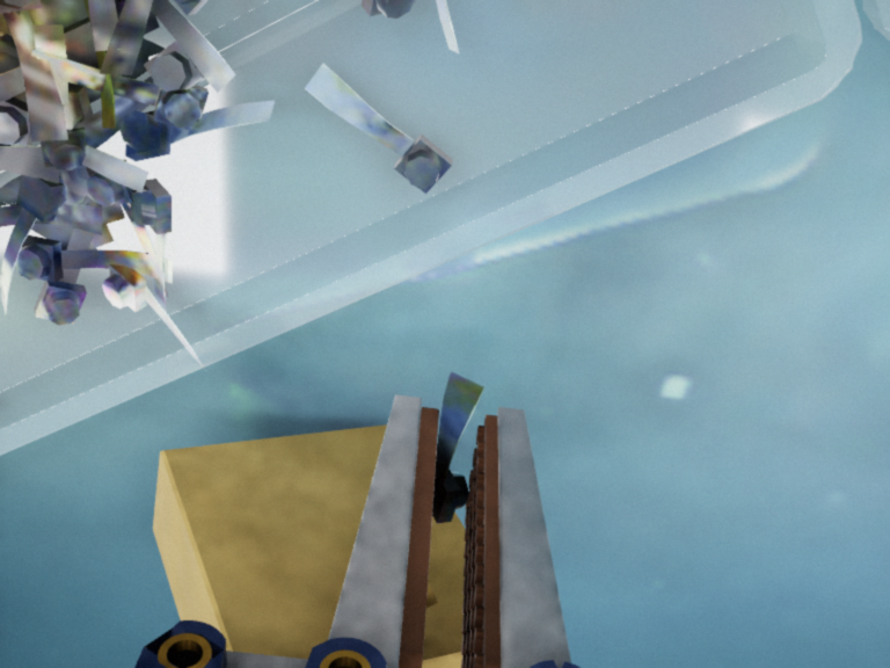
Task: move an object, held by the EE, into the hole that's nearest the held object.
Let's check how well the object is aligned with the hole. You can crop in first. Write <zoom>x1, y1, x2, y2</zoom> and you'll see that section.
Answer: <zoom>260, 348, 580, 668</zoom>
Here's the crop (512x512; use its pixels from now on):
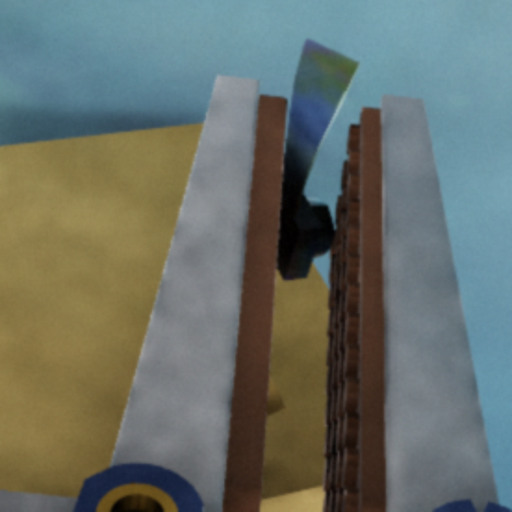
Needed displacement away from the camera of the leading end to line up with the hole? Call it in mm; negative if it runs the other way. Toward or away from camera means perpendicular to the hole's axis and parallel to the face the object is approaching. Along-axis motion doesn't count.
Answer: -4.9
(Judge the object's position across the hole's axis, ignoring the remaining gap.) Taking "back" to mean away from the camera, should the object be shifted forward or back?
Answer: forward
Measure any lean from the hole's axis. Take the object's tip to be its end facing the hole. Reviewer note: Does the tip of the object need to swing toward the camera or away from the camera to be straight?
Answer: The tip needs to swing 2° toward the camera.
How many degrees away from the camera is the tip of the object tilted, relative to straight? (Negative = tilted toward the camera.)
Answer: 2°
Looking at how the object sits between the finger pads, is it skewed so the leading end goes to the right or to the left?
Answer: left
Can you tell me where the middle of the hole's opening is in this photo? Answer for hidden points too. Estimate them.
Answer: (221,380)
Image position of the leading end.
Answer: (291,254)
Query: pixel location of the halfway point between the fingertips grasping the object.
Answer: (307,185)
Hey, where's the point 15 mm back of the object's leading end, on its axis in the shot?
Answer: (322,152)
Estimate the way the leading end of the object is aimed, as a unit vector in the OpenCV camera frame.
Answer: [-0.21, 0.80, 0.56]
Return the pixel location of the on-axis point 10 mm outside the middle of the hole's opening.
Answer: (239,317)
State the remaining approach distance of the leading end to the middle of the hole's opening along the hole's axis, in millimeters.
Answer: 16.5 mm
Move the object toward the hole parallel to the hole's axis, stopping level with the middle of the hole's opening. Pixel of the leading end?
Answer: (260,359)
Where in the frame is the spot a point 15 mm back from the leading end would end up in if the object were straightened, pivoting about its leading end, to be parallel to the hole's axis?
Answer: (322,149)
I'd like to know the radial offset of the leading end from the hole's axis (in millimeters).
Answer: 6.1
